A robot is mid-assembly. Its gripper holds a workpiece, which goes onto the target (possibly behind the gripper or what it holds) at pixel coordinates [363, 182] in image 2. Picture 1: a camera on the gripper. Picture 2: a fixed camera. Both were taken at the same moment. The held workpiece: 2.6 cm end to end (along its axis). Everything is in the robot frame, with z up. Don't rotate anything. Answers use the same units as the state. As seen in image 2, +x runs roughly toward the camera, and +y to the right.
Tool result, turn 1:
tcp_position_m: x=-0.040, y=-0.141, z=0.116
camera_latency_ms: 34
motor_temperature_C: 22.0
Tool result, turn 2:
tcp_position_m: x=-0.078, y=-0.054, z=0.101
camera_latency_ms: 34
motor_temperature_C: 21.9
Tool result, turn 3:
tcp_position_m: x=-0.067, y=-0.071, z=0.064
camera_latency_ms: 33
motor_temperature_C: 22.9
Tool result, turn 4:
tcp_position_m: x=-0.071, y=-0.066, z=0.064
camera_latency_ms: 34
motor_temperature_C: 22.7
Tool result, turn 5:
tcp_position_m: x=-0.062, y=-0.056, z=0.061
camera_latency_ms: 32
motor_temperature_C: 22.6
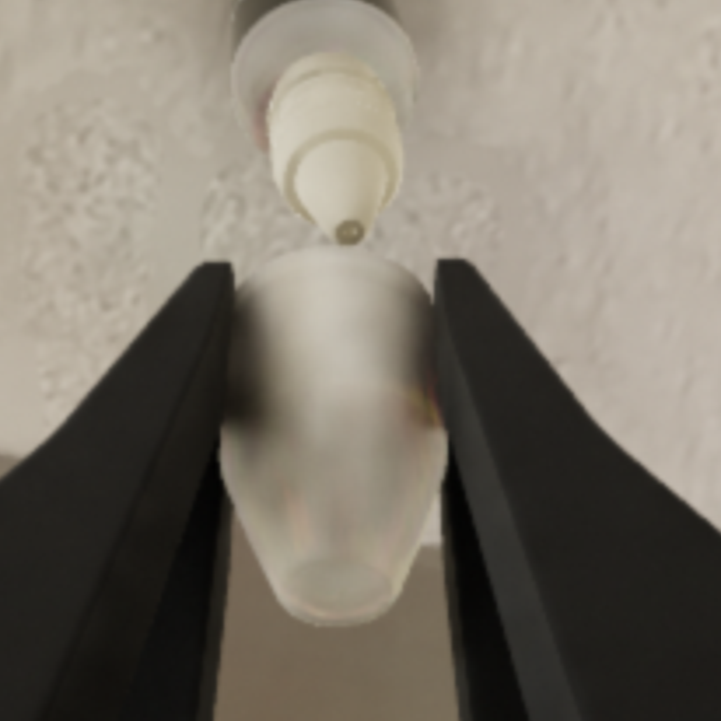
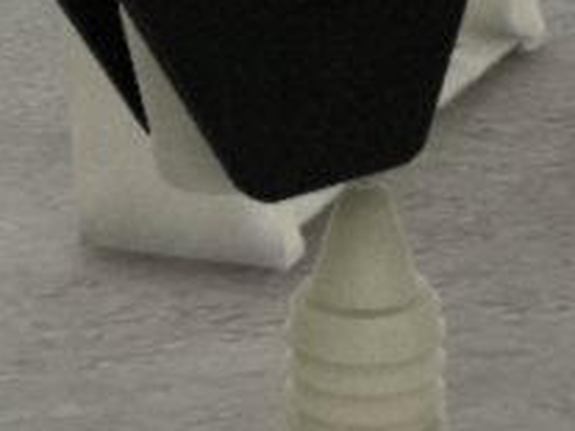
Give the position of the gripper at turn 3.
x=-0.067, y=-0.071, z=0.064

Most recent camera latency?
32 ms
